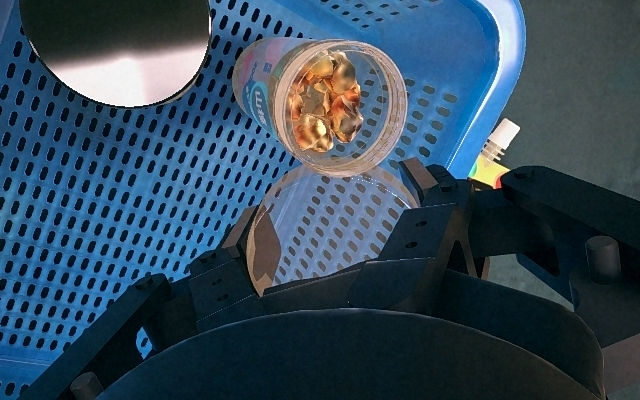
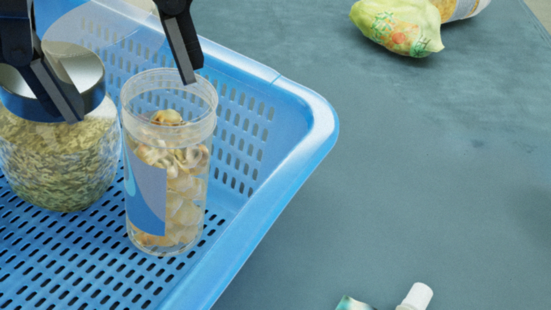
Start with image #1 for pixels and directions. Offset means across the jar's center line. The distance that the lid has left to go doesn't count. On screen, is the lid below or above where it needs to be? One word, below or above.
below
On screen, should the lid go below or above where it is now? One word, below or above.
above
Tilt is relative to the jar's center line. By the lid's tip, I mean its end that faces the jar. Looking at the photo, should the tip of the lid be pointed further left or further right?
It should be pointed further left.
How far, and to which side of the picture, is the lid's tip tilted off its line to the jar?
22.2° to the right
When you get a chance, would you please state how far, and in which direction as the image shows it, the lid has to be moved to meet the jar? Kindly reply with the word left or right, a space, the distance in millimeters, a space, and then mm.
right 23 mm
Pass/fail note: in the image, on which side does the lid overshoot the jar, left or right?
Left
